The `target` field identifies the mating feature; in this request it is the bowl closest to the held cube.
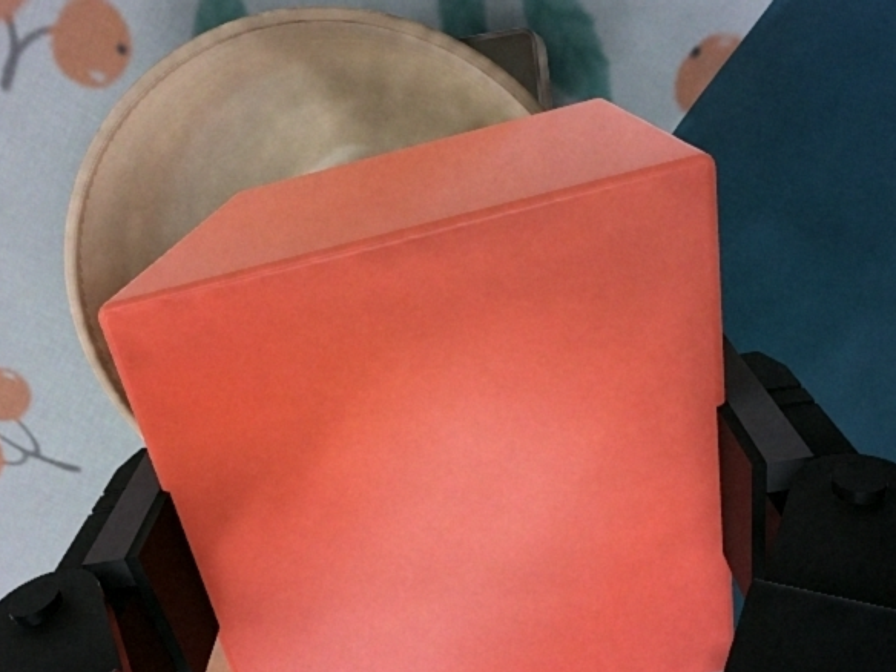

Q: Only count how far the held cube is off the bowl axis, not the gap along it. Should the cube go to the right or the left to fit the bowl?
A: It should go to the left.
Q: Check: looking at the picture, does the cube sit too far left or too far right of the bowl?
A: Too far right
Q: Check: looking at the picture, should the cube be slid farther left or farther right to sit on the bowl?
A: Farther left
